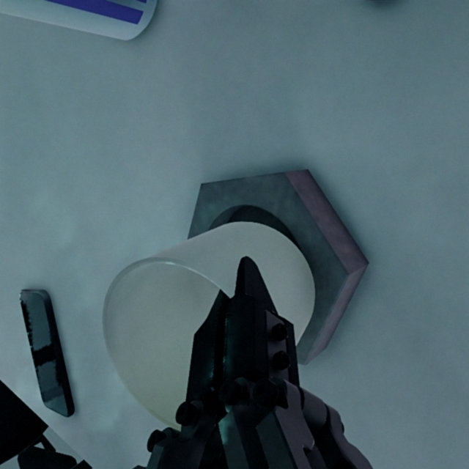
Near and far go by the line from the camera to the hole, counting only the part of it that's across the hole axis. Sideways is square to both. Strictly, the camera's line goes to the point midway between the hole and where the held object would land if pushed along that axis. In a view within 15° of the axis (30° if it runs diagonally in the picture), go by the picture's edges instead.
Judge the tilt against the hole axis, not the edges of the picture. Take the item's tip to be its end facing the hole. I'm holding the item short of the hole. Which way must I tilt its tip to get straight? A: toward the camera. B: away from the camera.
A
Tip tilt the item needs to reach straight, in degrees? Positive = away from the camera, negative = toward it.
-11°
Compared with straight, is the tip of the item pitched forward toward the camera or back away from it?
The tip is pitched back away from the camera.
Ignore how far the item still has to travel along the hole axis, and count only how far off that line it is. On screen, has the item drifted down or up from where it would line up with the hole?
Down
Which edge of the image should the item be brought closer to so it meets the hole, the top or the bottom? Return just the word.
top
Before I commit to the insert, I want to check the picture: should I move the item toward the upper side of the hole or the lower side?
Move it toward the upper side in the picture.
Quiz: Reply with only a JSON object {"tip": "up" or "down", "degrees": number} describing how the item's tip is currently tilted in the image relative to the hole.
{"tip": "up", "degrees": 9}
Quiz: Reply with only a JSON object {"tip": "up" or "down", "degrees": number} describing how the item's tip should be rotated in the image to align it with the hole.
{"tip": "down", "degrees": 9}
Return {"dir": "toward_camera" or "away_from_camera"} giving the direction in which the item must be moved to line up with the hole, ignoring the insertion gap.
{"dir": "away_from_camera"}
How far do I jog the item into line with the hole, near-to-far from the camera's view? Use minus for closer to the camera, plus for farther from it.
+5.8 mm
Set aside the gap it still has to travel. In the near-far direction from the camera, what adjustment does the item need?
Move it farther from the camera.
